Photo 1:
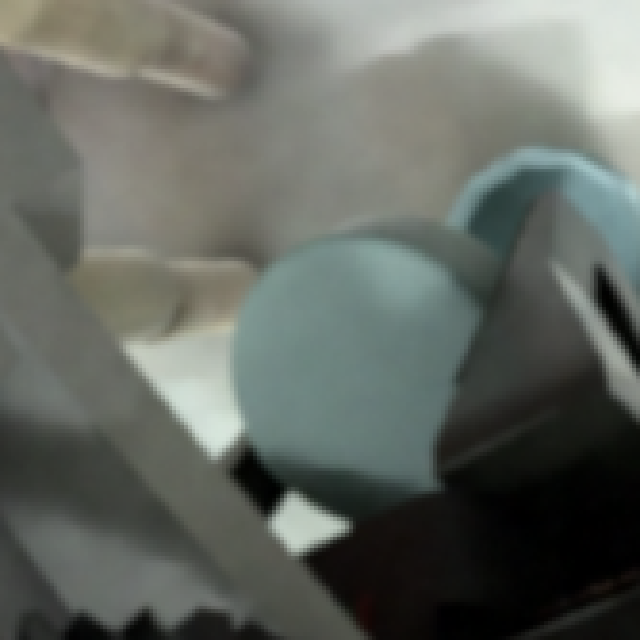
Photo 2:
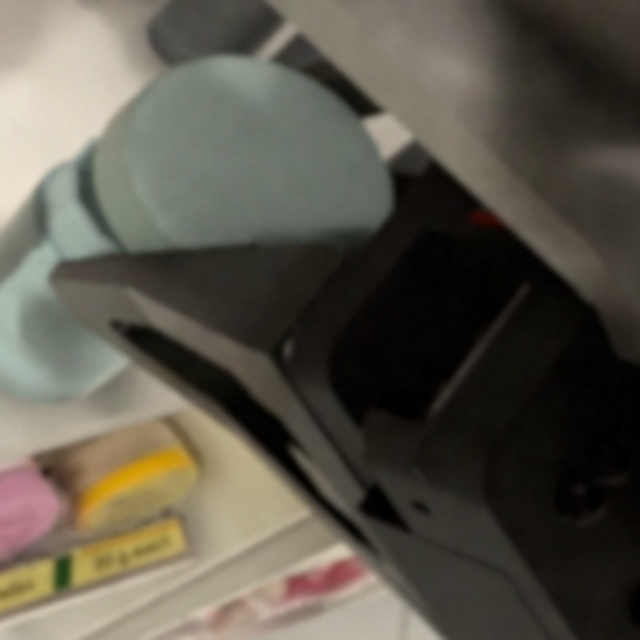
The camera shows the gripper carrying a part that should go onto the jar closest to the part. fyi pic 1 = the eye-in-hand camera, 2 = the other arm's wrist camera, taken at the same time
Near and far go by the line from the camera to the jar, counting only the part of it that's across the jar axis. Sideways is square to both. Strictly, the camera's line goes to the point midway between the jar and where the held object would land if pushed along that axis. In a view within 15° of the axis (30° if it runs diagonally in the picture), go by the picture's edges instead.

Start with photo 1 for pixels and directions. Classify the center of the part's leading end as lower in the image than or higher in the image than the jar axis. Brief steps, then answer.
Leading end at x=408, y=355, jar at x=543, y=256
Gap along the axis ≈ 34.3 mm
Pushed straight on, it lands at x=448, y=337
Its miss has a component of 82.3 px toward the bottom of the picture
Scale that way ≈ 5.86 px/mm
Offset = 82.3 / 5.86 = 14.0 mm
Final answer: Lower
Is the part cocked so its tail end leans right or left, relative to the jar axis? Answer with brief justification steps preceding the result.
Leading end at x=408, y=355
10 mm back along its center line: x=381, y=376
If it were straight, that would be at x=393, y=362
The difference has a component of 12.7 px left
At about 7.18 px/mm, that's 12.7 / 7.18 = 1.8 mm
Its tail end leans asin(1.8 / 10) = 10° that way, so its leading end points right
Final answer: Left
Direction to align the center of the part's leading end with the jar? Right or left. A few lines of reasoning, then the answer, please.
Leading end at x=408, y=355, jar at x=543, y=256
Gap along the axis ≈ 34.3 mm
Pushed straight on, it lands at x=448, y=337
Its miss has a component of 94.5 px left
Scale that way ≈ 5.8 px/mm
Offset = 94.5 / 5.8 = 16.3 mm
Final answer: Right
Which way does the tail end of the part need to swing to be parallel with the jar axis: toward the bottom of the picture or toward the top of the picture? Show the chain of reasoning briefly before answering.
Leading end at x=408, y=355
10 mm back along its center line: x=381, y=376
If it were straight, that would be at x=393, y=362
The difference has a component of 15.1 px toward the bottom of the picture
At about 7.32 px/mm, that's 15.1 / 7.32 = 2.1 mm
Its tail end leans asin(2.1 / 10) = 12° that way, so its leading end points toward the top of the picture
Final answer: Up
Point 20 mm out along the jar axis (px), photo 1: x=532, y=257
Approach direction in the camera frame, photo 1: [0.24, -0.10, 0.96]
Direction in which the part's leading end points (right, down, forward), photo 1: [0.41, -0.30, 0.86]
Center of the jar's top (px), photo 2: x=155, y=202
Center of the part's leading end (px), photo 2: x=213, y=191
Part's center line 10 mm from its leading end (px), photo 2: x=241, y=175
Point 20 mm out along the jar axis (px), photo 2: x=204, y=154
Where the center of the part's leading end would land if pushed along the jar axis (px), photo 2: x=123, y=274
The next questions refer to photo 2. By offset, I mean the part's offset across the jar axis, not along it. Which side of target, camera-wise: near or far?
Near.
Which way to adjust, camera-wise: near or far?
Far.
